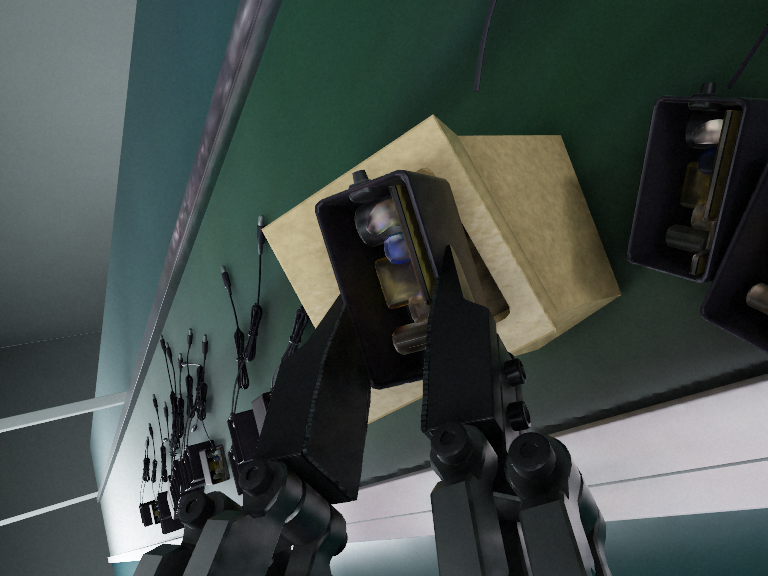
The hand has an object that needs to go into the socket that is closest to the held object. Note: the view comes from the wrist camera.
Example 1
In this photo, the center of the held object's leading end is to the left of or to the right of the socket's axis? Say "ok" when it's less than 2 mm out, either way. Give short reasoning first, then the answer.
Leading end at (432, 268), socket at (430, 261)
Gap along the axis ≈ 1.3 mm
Pushed straight in, it lands at (433, 268)
Its miss has a component of 3.2 px right
Scale that way ≈ 3.19 px/mm
Offset = 3.2 / 3.19 = 1.0 mm
Answer: ok

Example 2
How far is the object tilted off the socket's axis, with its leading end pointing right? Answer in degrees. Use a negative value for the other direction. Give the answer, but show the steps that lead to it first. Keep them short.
Leading end at (432, 268)
30 mm back along its center line: (400, 279)
If it were straight, that would be at (407, 277)
The difference has a component of 7.2 px left
At about 3.79 px/mm, that's 7.2 / 3.79 = 1.9 mm
Its back end leans asin(1.9 / 30) = 4° that way, so its leading end points right
Answer: 4

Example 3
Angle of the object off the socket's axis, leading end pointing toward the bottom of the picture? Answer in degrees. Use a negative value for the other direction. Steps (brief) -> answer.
Leading end at (432, 268)
30 mm back along its center line: (400, 279)
If it were straight, that would be at (407, 277)
The difference has a component of 2.3 px toward the bottom of the picture
At about 3.9 px/mm, that's 2.3 / 3.9 = 0.6 mm
Its back end leans asin(0.6 / 30) = 1° that way, so its leading end points toward the top of the picture
Answer: -1

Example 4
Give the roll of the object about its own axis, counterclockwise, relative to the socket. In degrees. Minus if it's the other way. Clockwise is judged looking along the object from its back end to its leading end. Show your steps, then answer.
Across its leading end, its midline runs from (408, 190) to (456, 346)
Matched to the socket, that would run from (393, 198) to (472, 340)
So it's rolled about 12° clockwise
Answer: -12

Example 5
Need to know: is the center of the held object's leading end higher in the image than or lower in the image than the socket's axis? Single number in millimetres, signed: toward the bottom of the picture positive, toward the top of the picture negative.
2.0

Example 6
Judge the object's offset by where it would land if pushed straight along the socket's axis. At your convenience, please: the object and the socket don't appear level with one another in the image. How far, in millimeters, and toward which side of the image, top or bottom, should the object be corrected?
Toward the top, 2.0 mm

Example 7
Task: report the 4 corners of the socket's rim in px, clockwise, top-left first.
(352, 212), (428, 163), (513, 314), (432, 356)

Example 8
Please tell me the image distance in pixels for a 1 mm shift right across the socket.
3.2

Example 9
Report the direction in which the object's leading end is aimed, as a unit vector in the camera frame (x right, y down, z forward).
[0.35, -0.12, 0.93]

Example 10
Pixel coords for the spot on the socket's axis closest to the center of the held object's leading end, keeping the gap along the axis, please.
(429, 261)

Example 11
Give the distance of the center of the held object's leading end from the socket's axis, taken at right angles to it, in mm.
2.3 mm
